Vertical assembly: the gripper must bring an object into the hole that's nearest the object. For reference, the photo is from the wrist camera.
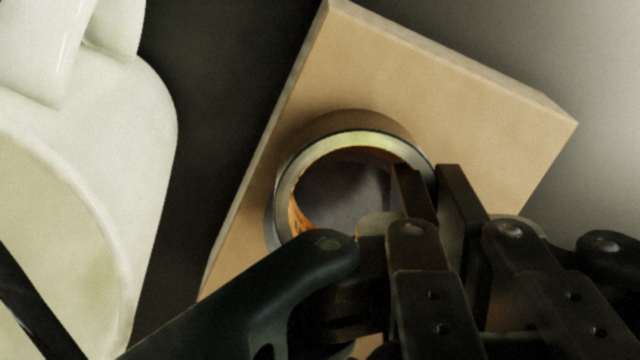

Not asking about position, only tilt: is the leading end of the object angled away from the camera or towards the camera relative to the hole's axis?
away
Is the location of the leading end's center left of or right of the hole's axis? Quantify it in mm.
right, 3 mm
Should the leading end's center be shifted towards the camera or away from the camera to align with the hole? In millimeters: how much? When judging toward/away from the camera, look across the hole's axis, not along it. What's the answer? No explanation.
away, 20 mm
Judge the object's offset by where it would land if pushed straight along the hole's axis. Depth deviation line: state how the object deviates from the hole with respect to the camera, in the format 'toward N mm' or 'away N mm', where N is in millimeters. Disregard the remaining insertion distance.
toward 20 mm
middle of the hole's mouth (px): (345,228)
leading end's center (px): (351,180)
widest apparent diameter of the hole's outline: 145 px
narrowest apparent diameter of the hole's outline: 125 px
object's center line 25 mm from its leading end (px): (355,210)
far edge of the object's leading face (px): (358,248)
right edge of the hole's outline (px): (418,220)
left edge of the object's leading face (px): (276,189)
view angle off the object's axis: 19°
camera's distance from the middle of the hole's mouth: 20.3 cm
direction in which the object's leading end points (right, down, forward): [0.00, -0.33, 0.94]
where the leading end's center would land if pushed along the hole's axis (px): (350,174)
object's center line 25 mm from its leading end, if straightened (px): (355,218)
